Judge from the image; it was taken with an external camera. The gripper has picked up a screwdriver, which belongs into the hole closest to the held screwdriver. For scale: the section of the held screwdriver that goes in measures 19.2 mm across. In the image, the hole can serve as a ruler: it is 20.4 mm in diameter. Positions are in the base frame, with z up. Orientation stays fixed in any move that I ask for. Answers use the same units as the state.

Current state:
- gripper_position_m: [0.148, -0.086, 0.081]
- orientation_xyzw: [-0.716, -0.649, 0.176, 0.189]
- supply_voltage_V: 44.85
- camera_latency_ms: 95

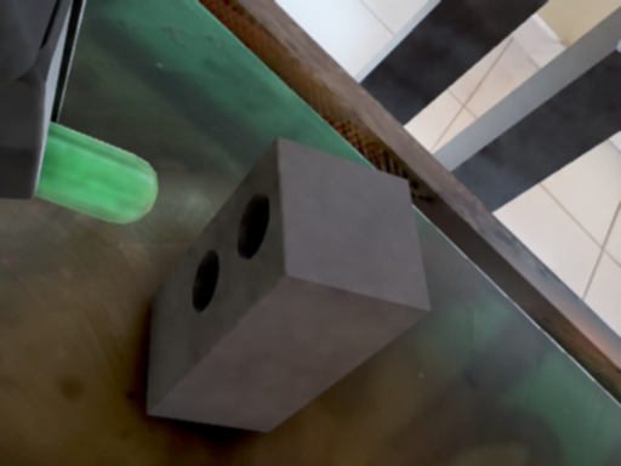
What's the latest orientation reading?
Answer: [-0.716, -0.649, 0.176, 0.189]
